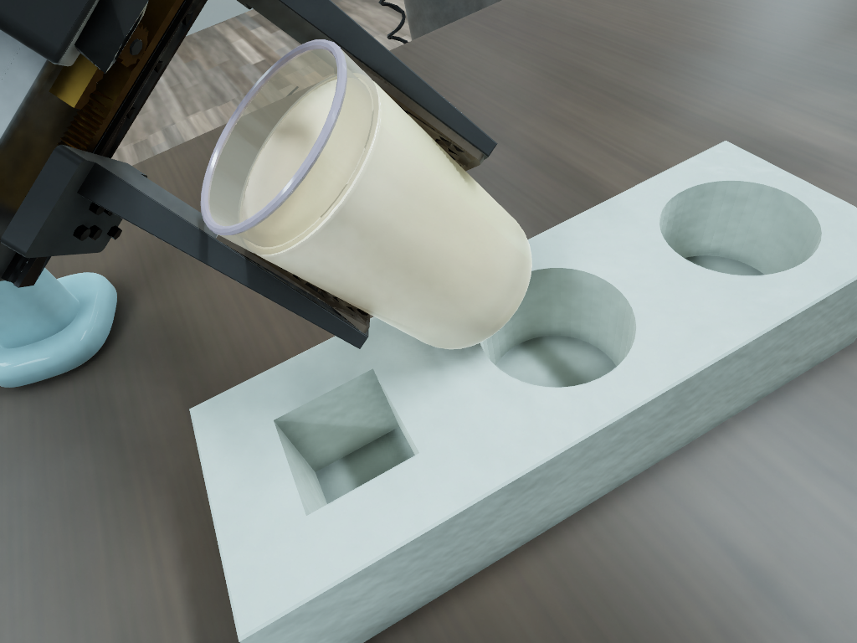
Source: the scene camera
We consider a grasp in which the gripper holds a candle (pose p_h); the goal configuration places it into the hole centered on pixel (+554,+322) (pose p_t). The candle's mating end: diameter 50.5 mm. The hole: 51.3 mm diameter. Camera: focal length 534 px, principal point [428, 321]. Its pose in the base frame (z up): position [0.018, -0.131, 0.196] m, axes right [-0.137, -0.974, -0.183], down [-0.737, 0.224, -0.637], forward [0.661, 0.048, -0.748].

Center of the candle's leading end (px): [468, 281]
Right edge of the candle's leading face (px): [533, 255]
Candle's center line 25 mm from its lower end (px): [422, 248]
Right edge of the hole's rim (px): [634, 314]
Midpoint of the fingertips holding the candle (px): [420, 244]
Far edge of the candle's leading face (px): [458, 226]
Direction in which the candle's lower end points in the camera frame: [0.61, 0.35, 0.71]
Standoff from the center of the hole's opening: 12 mm
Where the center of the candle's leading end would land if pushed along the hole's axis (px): [472, 304]

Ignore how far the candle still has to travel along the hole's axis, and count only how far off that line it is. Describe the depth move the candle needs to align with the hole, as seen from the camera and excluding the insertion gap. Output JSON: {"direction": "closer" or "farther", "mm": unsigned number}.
{"direction": "closer", "mm": 12}

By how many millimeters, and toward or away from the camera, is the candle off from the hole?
12 mm away from the camera.

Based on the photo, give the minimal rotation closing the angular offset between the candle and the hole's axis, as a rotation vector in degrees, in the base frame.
[29, 8, 0]

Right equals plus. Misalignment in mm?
-27 mm

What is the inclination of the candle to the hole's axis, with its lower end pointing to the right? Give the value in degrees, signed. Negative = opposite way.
27

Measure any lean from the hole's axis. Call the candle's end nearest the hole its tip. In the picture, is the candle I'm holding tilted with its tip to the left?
No

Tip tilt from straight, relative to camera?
13° away from the camera.

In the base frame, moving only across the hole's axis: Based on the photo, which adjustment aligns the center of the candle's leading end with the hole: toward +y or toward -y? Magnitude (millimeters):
25 mm -y

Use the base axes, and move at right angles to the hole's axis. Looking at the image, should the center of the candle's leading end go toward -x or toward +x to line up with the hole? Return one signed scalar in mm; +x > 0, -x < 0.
-16

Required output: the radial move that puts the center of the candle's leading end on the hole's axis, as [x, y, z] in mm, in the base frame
[-16.1, -24.7, 0.0]
